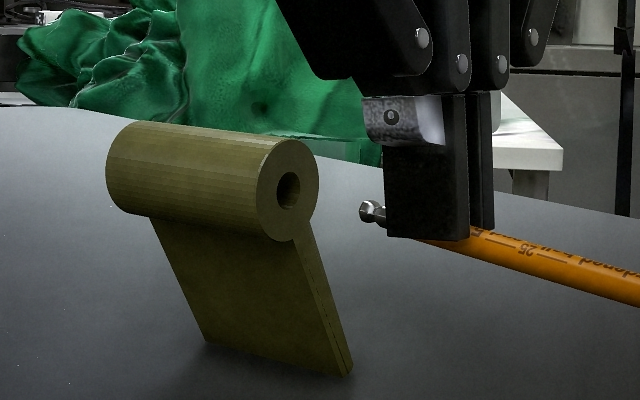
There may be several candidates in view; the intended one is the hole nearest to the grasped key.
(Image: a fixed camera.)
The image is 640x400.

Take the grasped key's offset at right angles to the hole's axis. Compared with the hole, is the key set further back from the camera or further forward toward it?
Further back
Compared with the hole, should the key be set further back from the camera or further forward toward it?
Further forward
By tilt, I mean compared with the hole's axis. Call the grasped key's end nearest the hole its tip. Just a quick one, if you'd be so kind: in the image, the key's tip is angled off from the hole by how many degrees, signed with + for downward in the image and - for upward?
-6.0°
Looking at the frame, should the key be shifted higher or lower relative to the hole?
Higher
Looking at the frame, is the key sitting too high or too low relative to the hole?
Too low
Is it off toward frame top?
No
